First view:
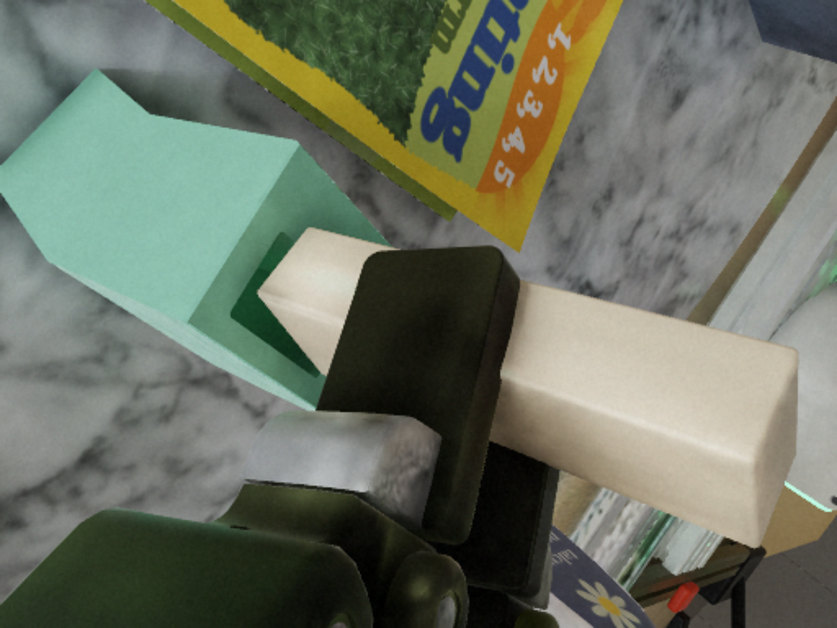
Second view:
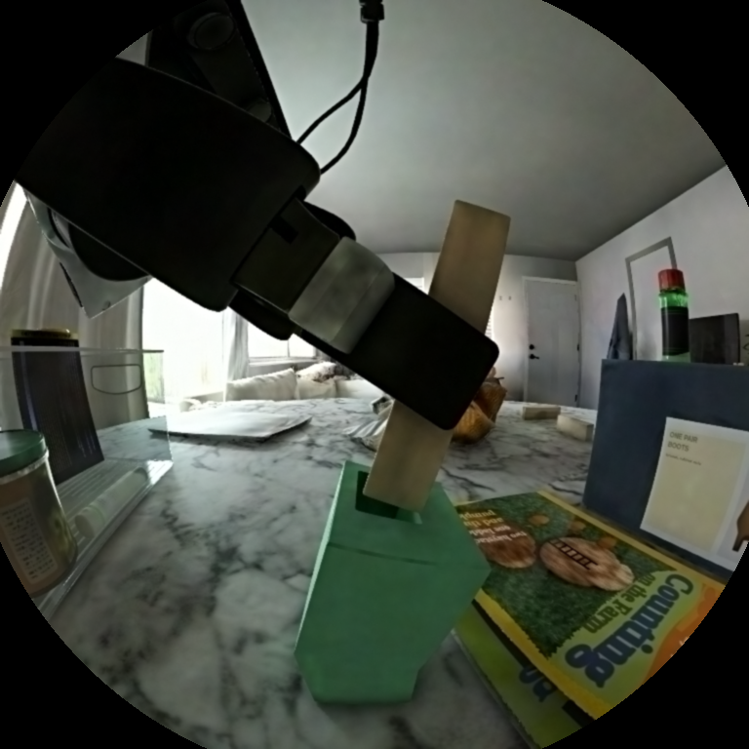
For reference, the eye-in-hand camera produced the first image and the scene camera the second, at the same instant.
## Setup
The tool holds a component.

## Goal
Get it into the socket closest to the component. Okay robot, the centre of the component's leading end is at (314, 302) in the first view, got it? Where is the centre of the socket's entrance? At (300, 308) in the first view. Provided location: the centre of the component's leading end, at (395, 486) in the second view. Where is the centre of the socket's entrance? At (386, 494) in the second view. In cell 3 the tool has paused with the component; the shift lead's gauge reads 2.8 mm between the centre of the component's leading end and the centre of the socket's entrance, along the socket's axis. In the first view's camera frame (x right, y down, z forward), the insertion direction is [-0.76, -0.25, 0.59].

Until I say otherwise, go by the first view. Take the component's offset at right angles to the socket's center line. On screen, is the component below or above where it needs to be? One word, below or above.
above
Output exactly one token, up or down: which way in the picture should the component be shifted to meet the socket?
down
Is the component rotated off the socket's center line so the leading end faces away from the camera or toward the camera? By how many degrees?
toward, 1 deg
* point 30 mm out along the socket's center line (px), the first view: (431, 357)
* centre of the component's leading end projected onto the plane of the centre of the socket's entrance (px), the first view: (303, 299)
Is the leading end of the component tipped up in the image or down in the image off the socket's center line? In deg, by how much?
down, 1 deg
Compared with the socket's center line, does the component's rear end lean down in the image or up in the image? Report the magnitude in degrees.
up, 1 deg
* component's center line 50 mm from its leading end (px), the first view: (571, 387)
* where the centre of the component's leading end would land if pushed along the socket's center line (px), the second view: (392, 495)
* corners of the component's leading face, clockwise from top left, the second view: (375, 464), (420, 479), (420, 514), (361, 495)
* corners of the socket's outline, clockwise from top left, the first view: (281, 229), (360, 303), (316, 379), (228, 315)
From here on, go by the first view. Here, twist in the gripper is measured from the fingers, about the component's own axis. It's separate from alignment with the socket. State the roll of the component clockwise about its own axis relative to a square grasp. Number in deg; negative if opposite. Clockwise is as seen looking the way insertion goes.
8
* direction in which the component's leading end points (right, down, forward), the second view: [-0.31, 0.95, 0.04]
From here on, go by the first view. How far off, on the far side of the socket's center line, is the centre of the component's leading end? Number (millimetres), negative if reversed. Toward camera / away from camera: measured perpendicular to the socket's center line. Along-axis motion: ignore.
0.0
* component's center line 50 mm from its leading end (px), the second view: (453, 312)
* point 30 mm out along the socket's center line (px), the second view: (419, 391)
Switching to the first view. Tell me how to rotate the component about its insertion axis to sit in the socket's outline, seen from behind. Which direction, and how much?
Counterclockwise, 10 degrees
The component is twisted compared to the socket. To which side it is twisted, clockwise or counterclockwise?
Clockwise
